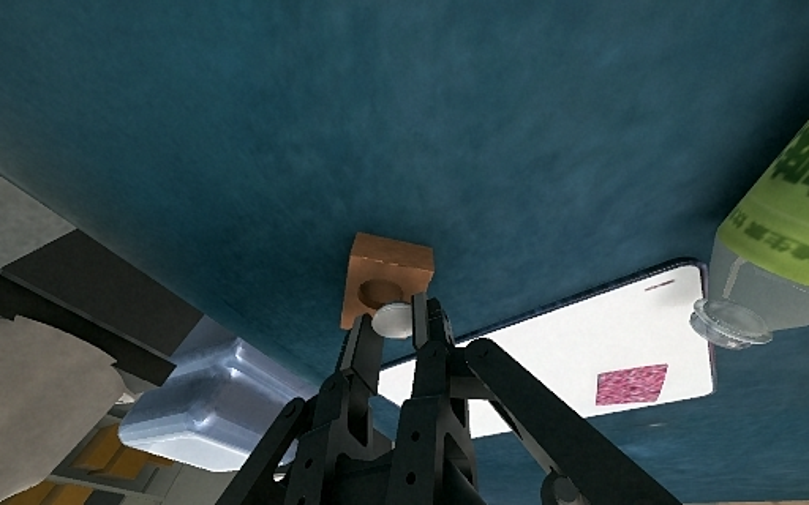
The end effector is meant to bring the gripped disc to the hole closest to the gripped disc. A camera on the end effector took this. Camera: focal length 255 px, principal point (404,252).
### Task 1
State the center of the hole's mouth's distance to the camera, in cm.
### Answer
16.5 cm
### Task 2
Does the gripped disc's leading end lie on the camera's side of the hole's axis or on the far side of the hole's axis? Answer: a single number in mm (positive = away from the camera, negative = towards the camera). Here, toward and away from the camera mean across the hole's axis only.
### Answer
-5.5
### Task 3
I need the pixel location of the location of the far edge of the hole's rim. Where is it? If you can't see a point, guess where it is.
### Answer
(379,310)
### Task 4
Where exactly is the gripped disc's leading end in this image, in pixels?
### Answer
(396,310)
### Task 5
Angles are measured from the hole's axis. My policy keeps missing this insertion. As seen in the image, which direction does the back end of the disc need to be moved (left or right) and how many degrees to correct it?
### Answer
Left, 7 degrees
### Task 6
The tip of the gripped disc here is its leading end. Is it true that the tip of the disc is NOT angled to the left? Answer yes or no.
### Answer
no
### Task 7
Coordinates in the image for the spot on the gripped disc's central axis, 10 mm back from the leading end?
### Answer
(397,325)
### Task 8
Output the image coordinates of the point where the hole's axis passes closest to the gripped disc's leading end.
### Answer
(377,314)
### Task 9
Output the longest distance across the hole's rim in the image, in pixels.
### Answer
47
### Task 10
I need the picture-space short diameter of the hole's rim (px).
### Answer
32
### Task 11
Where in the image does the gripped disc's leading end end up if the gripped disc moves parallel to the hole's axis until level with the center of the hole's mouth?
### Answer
(398,291)
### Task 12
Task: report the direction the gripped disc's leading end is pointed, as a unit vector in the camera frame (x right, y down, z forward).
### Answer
[-0.08, -0.64, 0.76]
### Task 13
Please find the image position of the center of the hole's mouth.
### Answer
(380,295)
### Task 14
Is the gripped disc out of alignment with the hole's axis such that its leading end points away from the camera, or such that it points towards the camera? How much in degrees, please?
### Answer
1° towards
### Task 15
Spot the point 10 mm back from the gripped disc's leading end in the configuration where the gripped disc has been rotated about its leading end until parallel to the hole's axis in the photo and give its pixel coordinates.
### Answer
(395,325)
